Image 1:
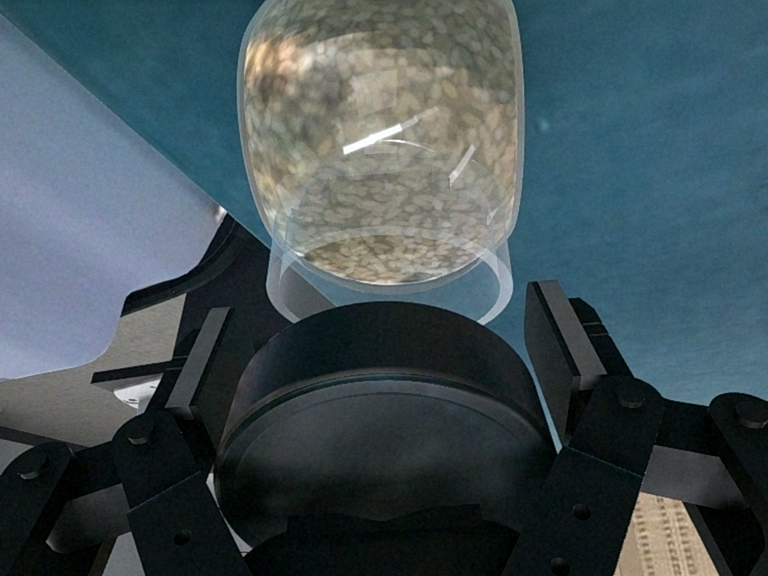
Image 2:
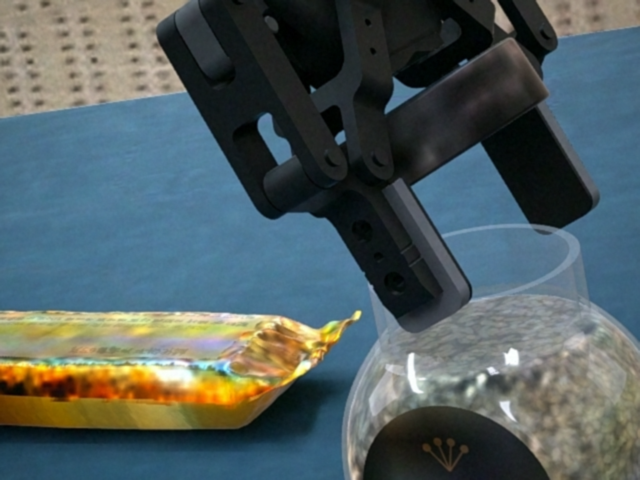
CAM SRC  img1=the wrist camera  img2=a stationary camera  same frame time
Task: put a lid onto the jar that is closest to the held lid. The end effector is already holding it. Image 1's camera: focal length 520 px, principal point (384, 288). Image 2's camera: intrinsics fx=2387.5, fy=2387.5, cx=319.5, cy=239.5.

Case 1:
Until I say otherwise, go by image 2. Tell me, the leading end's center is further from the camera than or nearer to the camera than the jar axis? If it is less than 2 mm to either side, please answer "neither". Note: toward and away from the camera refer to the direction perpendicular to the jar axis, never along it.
neither
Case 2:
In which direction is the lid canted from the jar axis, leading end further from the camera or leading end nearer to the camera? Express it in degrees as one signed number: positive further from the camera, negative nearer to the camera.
-17
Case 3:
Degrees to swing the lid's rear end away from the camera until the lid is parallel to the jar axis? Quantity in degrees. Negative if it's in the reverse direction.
-17
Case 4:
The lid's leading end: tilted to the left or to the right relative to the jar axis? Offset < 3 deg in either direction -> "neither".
Right
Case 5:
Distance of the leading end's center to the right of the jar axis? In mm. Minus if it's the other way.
-0.8
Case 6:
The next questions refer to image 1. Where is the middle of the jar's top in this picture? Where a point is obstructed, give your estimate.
(389, 297)
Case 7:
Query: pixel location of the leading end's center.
(386, 422)
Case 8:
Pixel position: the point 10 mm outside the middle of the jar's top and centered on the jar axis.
(389, 334)
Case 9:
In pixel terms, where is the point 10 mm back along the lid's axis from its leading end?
(386, 459)
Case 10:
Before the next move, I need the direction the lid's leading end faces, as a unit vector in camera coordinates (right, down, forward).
[0.00, -0.55, 0.84]
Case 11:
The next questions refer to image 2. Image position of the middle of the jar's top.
(473, 263)
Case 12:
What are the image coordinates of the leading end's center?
(451, 159)
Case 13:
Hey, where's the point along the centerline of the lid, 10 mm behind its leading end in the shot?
(431, 129)
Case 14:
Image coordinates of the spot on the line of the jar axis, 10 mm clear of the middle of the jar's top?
(467, 230)
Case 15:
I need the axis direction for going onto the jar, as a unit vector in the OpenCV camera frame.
[0.19, 0.93, 0.32]
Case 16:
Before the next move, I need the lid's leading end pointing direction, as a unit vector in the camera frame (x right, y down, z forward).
[0.54, 0.84, 0.01]
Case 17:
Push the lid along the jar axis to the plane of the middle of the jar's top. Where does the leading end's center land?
(470, 264)
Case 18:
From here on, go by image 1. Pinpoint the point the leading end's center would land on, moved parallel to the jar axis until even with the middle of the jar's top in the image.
(387, 296)
